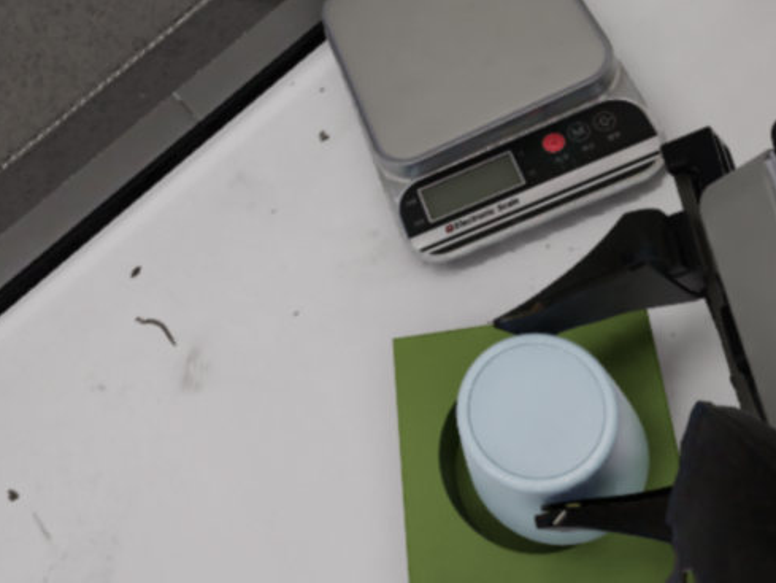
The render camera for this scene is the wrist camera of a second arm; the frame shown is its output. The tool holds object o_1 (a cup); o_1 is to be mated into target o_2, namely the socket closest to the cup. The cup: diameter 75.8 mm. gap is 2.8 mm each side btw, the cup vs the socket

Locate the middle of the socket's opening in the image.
x=530, y=453
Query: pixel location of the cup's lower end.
x=555, y=451
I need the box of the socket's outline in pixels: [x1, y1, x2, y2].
[438, 363, 629, 554]
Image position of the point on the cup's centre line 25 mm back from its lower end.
x=549, y=440
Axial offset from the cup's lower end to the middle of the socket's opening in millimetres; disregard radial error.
Hard to tell from nearly end-on: probably 0 to 33 mm. A side view would settle it.
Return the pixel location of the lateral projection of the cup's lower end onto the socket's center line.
x=530, y=453
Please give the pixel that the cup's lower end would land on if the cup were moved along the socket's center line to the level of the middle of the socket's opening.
x=555, y=451
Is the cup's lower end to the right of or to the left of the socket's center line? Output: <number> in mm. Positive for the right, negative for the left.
+10.5
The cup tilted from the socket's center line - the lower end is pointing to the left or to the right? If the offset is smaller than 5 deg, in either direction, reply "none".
none
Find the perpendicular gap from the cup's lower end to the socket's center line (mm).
10.5
